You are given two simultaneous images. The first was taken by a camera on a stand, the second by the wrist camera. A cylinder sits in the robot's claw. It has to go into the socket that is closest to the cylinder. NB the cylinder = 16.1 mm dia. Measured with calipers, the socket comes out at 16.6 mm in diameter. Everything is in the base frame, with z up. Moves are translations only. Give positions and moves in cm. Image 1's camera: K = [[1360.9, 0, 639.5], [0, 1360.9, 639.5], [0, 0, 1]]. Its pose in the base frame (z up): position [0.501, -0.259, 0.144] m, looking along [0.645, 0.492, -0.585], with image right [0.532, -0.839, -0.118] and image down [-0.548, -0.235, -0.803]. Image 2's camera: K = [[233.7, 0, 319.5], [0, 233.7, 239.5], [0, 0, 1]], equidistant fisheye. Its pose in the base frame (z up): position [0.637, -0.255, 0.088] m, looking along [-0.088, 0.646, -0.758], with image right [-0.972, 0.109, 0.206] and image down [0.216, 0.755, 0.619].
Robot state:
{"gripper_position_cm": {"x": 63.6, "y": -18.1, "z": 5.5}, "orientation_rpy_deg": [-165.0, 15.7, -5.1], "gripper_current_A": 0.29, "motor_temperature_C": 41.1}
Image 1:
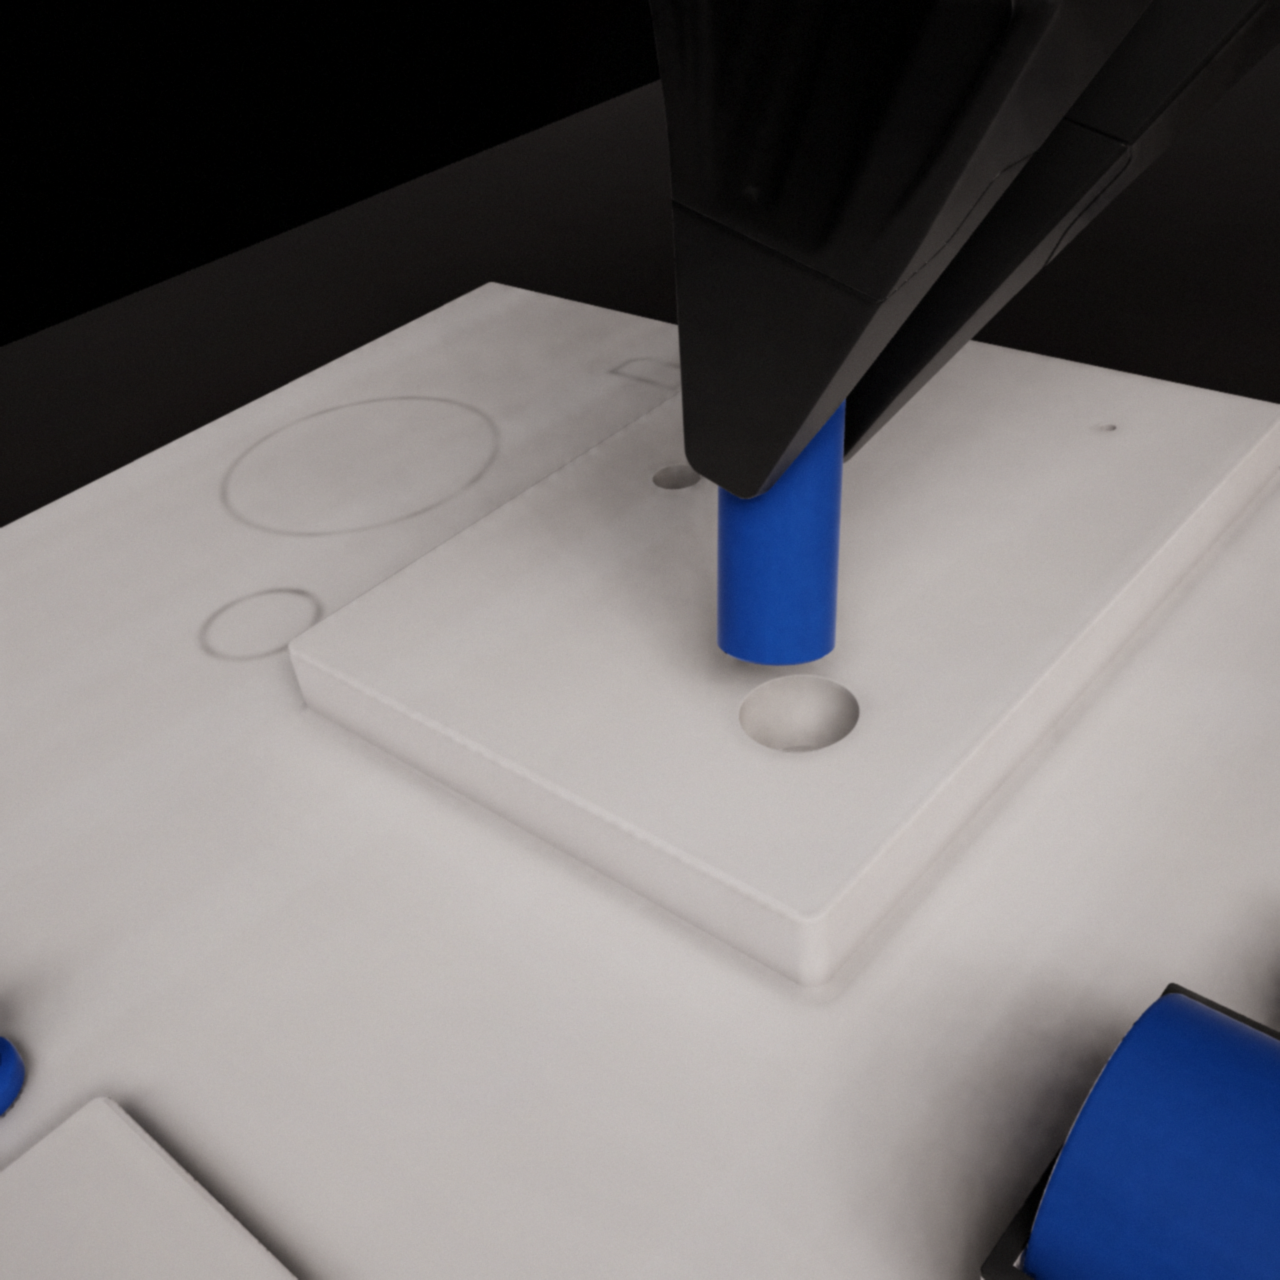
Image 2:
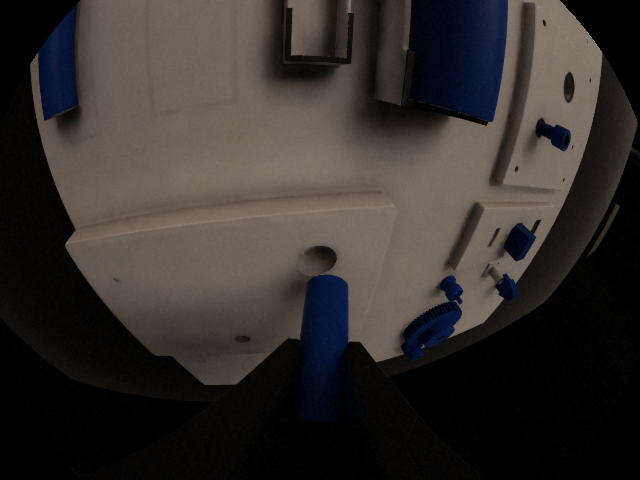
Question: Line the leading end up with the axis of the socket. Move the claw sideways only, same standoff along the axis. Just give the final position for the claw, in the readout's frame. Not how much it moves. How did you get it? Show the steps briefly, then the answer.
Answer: Now at {"x": 63.6, "y": -18.1, "z": 5.5}
Move by {"x": 0.1, "y": -0.2, "z": 0.0}
x: 63.6 + 0.1 = 63.7
y: -18.1 - 0.2 = -18.3
z: 5.5 + 0.0 = 5.5
=> {"x": 63.7, "y": -18.3, "z": 5.5}
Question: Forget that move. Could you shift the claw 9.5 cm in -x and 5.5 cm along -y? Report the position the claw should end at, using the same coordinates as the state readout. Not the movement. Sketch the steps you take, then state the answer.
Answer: Now at {"x": 63.6, "y": -18.1, "z": 5.5}
Move by {"x": -9.5, "y": -5.5, "z": 0.0}
x: 63.6 - 9.5 = 54.1
y: -18.1 - 5.5 = -23.6
z: 5.5 + 0.0 = 5.5
=> {"x": 54.1, "y": -23.6, "z": 5.5}
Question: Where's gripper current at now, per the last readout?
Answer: 0.29 A
